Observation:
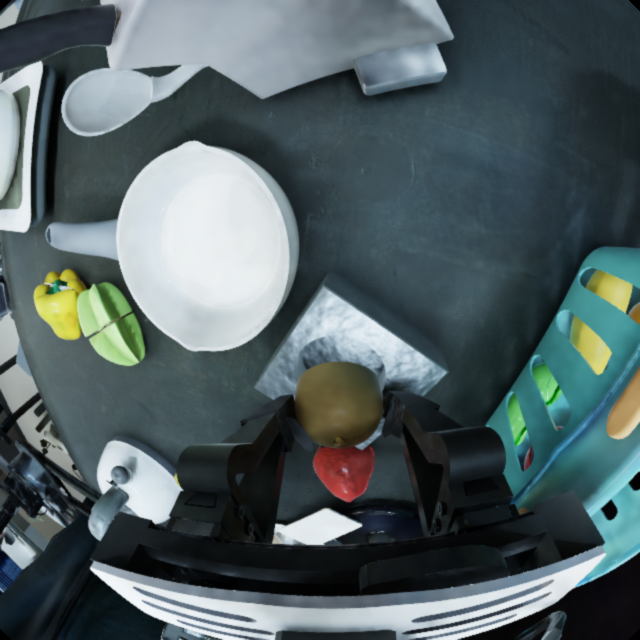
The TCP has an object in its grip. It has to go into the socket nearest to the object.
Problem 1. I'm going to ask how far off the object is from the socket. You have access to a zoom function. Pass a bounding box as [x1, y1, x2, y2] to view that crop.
[250, 300, 450, 500]
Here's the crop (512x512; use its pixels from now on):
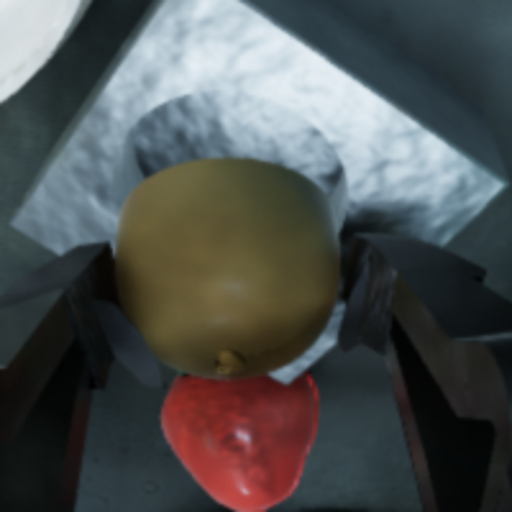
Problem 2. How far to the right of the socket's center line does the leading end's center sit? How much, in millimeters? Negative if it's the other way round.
0.7
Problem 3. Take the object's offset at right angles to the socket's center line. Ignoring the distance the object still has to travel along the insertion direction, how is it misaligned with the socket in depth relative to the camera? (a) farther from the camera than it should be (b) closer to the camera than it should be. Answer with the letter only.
a
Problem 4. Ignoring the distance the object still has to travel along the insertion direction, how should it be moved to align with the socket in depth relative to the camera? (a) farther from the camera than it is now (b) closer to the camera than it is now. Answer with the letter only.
b
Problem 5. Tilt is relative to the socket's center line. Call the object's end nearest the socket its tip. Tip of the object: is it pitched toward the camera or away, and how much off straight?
Toward, 15°
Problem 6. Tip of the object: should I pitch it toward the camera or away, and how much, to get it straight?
Away, 15°
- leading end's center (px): (225, 227)
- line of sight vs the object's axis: 53°
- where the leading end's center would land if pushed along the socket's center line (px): (228, 207)
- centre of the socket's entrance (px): (227, 197)
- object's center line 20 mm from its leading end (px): (228, 307)
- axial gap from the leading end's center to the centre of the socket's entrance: 7.1 mm
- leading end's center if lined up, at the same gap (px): (223, 216)
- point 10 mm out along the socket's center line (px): (222, 224)
